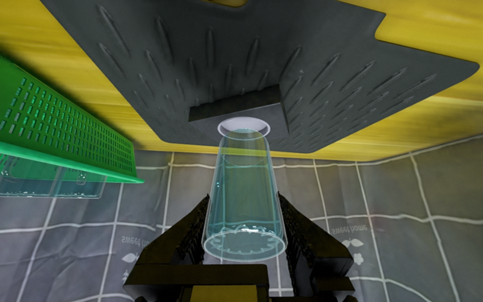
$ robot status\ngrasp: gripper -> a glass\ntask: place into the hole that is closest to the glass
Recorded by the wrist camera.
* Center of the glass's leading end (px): (243, 149)
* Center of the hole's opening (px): (243, 130)
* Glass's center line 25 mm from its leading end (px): (243, 160)
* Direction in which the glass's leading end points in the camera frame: [0.01, -0.63, 0.78]
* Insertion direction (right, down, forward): [0.02, -0.95, 0.31]
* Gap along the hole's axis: 32.7 mm
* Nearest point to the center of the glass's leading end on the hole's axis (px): (243, 149)
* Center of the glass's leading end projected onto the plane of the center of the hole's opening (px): (244, 130)
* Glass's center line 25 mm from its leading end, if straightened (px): (243, 165)

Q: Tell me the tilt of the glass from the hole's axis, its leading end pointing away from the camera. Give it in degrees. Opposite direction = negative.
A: 33

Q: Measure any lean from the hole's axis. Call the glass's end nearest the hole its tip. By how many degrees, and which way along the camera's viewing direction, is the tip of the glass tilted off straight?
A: 33° away from the camera

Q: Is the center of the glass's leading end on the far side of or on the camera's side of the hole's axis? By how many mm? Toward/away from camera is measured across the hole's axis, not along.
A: Can't tell exactly from this view: probably between 7.0 mm to the camera's side and 9.0 mm to the far side. A closer look or another angle would help.

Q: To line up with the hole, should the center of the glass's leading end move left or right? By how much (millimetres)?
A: 0.6 mm left
